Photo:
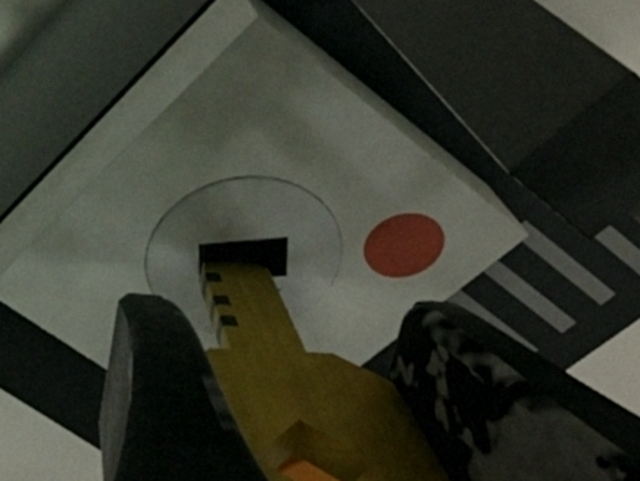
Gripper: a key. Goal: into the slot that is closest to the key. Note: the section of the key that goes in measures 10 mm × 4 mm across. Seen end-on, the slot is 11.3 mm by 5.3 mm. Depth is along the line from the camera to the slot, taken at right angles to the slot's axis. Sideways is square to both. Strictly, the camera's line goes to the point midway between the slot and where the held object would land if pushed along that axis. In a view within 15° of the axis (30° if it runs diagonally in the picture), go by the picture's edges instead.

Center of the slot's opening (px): x=243, y=260
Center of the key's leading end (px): x=229, y=267
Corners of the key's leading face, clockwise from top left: x=201, y=257, x=260, y=260, x=258, y=276, x=199, y=274
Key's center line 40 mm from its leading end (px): x=301, y=451
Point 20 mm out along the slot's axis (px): x=276, y=349
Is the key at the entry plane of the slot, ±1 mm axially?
Yes
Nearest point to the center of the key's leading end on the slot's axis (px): x=243, y=261
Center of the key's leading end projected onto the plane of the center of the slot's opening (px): x=229, y=265
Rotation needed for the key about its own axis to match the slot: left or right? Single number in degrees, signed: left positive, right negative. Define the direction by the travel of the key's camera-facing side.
8
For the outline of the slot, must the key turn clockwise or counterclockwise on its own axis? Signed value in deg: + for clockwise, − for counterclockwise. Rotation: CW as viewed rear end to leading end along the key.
-8
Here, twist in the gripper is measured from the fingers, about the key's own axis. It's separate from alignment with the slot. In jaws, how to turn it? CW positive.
+3°
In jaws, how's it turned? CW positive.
-3°
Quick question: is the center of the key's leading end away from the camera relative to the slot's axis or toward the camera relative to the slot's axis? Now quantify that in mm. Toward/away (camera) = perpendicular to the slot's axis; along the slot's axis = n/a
Away, 0.3 mm
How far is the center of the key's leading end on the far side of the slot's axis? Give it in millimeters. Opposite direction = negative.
0.3
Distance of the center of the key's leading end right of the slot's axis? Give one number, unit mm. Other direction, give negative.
-2.2
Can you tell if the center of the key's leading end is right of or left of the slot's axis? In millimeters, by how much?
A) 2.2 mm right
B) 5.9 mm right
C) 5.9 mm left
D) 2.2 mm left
D
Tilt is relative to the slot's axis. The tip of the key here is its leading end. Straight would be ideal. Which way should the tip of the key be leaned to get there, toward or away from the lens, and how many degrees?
Toward the lens, 5°
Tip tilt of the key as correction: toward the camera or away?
As correction, the tip should be tilted 5° toward the camera.
